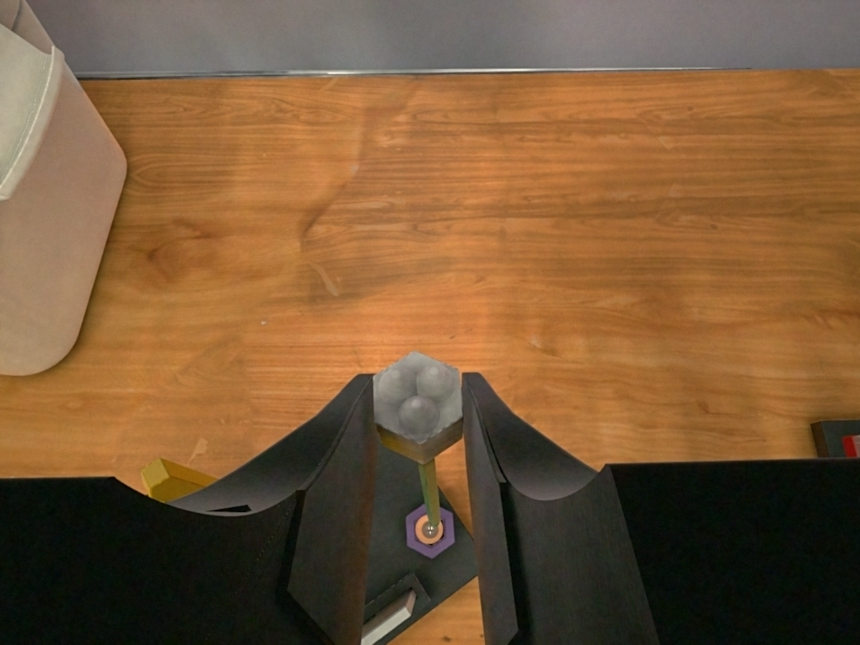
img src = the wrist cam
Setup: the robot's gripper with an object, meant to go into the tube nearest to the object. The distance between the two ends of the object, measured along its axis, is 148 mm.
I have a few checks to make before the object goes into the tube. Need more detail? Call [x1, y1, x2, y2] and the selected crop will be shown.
[390, 490, 490, 590]
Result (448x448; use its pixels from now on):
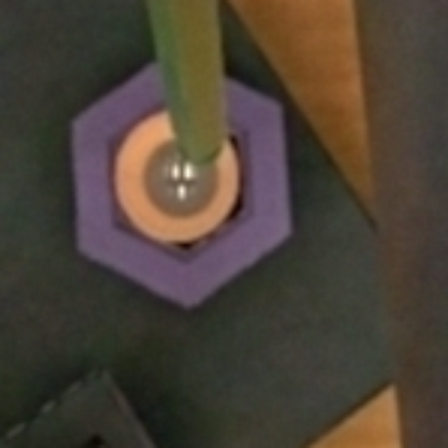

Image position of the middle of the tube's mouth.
(176, 175)

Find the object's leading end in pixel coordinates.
(200, 145)

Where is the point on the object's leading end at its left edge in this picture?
(178, 145)

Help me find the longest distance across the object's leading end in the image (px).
47 px

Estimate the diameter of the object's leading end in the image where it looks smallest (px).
45 px

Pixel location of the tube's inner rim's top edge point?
(176, 121)

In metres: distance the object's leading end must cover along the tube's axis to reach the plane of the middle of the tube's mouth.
Can't tell exactly when looking along the axis: probably 0.003 to 0.033 m. A side view would help.

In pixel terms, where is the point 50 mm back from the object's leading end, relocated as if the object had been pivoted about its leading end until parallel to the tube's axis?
(201, 135)

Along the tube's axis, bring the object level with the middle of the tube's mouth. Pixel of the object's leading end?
(200, 149)

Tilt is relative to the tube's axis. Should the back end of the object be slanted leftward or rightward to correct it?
It should be slanted rightward.

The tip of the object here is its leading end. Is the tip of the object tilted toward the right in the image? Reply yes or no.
yes

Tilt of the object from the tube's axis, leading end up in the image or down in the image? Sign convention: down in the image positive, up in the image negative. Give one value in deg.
10

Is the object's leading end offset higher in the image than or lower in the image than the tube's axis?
Higher

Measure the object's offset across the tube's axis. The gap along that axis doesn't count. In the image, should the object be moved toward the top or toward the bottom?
Bottom
